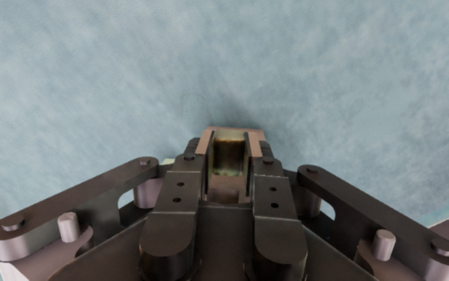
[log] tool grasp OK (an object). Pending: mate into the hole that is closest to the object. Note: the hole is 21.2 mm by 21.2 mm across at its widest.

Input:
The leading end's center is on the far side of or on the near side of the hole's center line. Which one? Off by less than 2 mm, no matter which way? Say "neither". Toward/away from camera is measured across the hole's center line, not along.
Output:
Far side

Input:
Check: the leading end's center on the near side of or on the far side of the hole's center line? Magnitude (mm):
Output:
Far side, 5.8 mm

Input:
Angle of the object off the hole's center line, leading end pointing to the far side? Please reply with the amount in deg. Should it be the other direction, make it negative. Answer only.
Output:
1

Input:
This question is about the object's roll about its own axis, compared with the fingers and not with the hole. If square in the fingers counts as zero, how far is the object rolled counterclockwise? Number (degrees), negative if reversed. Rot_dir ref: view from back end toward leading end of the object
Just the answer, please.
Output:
-1

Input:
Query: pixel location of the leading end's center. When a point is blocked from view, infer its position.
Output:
(228, 169)

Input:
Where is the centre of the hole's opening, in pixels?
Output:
(222, 198)

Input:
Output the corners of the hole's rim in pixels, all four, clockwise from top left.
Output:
(207, 187), (239, 190), (240, 209), (203, 207)

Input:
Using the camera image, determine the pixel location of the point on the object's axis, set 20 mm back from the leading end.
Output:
(229, 139)

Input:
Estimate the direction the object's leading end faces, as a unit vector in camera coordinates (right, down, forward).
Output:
[-0.04, 0.92, 0.38]

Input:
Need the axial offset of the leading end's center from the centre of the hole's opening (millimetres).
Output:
17.1 mm

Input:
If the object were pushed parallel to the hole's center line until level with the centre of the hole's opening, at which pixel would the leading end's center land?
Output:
(226, 193)

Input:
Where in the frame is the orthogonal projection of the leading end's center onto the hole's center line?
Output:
(224, 173)
